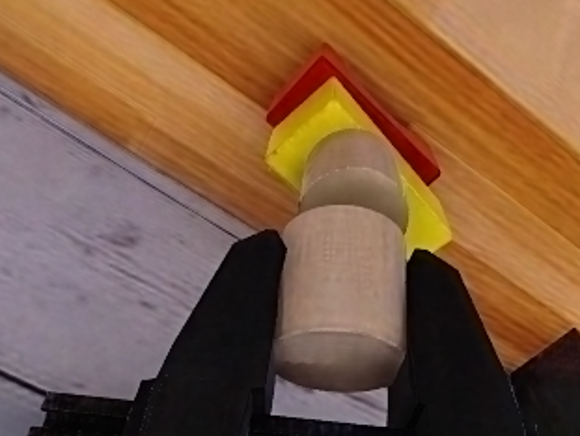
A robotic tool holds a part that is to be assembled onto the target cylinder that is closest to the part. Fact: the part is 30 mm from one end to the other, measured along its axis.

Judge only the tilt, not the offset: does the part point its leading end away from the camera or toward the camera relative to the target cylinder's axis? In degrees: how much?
Toward, 21°

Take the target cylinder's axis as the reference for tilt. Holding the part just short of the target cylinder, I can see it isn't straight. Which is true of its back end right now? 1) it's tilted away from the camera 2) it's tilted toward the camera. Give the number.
1

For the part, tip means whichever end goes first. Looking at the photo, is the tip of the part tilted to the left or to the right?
To the right.

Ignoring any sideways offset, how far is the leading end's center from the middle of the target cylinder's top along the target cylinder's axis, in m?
0.013 m

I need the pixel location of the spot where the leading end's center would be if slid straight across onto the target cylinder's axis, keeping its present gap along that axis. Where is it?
[354, 245]

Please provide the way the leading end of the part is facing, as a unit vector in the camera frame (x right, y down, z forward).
[0.08, -0.80, 0.59]

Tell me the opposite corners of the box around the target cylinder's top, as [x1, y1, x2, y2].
[298, 166, 409, 266]

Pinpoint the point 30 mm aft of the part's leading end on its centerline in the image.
[336, 365]

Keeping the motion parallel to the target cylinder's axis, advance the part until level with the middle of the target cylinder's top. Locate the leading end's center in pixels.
[342, 219]

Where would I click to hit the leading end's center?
[342, 245]

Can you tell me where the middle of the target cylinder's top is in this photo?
[353, 219]
